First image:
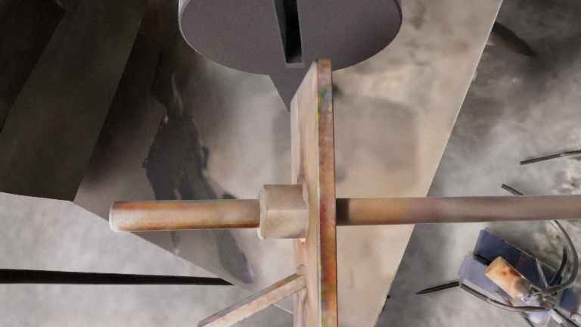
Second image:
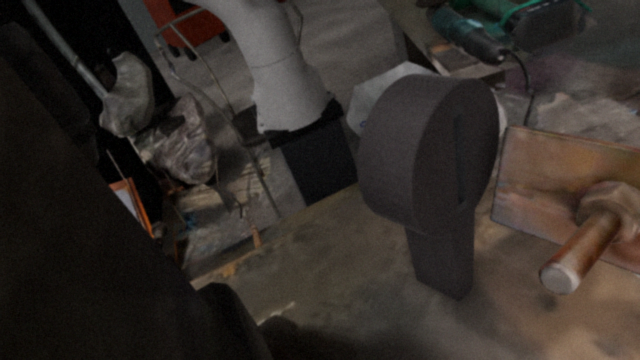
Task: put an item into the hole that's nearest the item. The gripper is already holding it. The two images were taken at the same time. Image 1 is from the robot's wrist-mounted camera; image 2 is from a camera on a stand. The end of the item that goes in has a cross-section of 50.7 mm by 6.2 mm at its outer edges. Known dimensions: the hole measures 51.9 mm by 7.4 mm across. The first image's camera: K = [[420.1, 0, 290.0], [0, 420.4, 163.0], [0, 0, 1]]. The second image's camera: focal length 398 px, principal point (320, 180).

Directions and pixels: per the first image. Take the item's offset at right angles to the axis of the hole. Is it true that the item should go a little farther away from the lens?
No
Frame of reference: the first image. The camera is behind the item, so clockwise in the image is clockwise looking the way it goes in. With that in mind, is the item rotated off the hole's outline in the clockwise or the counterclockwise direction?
It's rotated off in the clockwise direction.
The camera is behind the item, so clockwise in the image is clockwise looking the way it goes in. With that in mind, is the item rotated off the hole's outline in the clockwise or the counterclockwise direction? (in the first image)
It's rotated off in the clockwise direction.
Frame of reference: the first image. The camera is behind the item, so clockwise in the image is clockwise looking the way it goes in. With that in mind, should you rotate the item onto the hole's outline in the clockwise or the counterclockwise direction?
Rotate it in the counterclockwise direction.
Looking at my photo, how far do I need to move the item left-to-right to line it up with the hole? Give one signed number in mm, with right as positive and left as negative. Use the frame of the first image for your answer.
-6 mm
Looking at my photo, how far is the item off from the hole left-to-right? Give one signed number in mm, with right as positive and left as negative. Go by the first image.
+6 mm
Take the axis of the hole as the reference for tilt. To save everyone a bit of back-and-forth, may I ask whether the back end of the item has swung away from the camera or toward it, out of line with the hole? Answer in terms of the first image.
Away
